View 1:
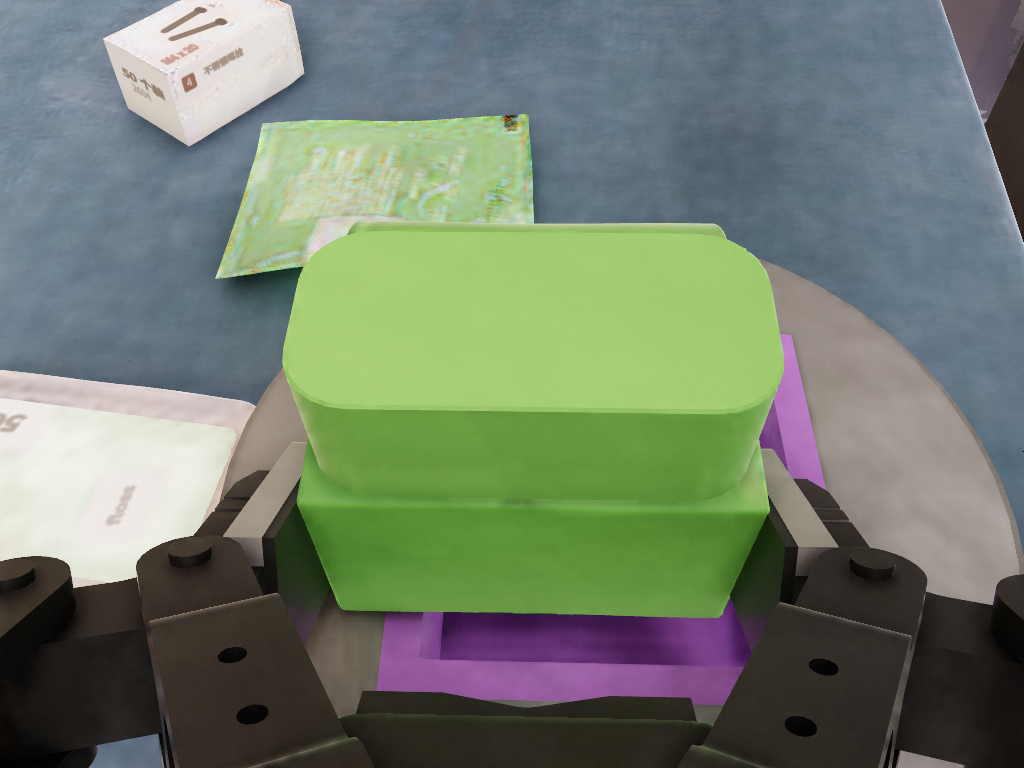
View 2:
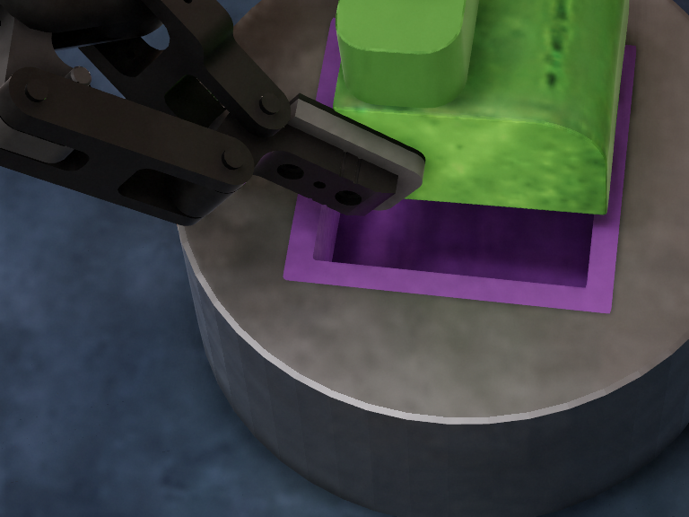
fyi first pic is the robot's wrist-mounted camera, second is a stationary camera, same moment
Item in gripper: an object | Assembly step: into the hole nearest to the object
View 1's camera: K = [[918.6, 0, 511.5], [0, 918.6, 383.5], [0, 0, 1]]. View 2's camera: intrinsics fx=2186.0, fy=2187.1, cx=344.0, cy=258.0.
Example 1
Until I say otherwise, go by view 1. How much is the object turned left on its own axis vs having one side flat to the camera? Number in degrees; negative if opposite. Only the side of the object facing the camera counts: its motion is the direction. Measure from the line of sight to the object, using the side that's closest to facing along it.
+1
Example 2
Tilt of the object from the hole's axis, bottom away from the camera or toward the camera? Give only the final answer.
Away
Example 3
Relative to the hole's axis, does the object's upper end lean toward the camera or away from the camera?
Toward
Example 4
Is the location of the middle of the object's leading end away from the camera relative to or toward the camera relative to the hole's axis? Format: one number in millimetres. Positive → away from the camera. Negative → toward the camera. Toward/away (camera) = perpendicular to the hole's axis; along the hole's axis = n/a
+3.8
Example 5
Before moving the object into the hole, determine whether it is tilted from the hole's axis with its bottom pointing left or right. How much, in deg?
0°
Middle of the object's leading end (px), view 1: [532, 451]
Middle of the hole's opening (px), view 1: [612, 490]
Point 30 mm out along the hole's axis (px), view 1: [627, 391]
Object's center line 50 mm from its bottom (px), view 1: [533, 268]
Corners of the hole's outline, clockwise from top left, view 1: [446, 352], [766, 356], [827, 668], [418, 659]
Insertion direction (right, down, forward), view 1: [0.01, 0.63, 0.78]
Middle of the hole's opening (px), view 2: [464, 159]
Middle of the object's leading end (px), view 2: [491, 100]
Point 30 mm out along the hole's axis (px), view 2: [464, 90]
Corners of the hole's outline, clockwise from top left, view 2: [351, 39], [610, 63], [586, 288], [311, 259]
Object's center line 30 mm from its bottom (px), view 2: [486, 27]
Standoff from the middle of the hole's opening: 5.0 mm
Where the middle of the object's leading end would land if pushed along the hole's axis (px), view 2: [491, 111]
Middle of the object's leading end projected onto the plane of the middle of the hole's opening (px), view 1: [532, 466]
